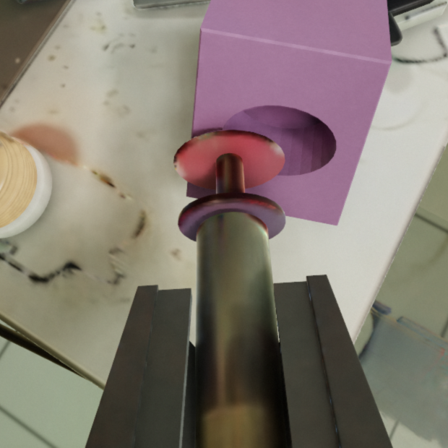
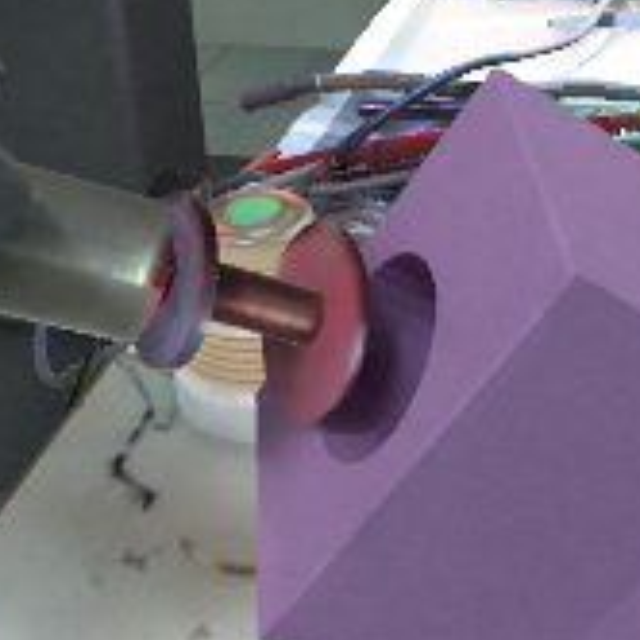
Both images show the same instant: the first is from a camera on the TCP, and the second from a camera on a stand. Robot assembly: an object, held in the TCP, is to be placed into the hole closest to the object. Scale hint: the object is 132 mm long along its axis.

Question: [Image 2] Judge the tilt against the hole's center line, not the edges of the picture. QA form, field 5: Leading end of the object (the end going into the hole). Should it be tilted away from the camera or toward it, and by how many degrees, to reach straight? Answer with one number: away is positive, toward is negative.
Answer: -8°

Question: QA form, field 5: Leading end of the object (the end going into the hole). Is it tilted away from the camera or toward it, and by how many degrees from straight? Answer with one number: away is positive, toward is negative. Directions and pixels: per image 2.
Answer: 8°
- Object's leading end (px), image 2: x=324, y=321

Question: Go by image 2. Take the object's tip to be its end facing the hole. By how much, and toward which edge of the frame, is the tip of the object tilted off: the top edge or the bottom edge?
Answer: 8° toward the top edge

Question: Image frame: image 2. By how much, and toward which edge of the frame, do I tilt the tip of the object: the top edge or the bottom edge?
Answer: 8° toward the bottom edge
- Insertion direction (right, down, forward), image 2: [0.88, 0.34, 0.32]
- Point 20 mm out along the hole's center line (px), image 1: x=270, y=189
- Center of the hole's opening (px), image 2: x=374, y=355
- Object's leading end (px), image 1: x=229, y=156
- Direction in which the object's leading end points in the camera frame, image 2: [0.89, 0.16, 0.42]
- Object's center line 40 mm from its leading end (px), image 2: x=63, y=251

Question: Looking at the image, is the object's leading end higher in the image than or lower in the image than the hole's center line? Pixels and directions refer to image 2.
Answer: Higher

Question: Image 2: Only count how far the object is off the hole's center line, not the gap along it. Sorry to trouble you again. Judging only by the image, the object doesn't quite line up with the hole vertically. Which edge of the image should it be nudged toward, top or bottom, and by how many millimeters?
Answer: Bottom, 1 mm
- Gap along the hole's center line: 3 mm
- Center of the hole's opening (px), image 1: x=278, y=142
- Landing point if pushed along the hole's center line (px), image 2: x=341, y=329
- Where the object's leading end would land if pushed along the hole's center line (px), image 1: x=230, y=150

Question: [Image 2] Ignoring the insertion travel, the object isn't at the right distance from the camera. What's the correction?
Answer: Bring it closer to the camera.
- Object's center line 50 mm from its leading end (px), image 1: x=235, y=306

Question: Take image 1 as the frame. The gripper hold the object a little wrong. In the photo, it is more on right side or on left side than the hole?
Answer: Left side

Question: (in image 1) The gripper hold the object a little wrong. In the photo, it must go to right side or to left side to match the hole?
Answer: Right side
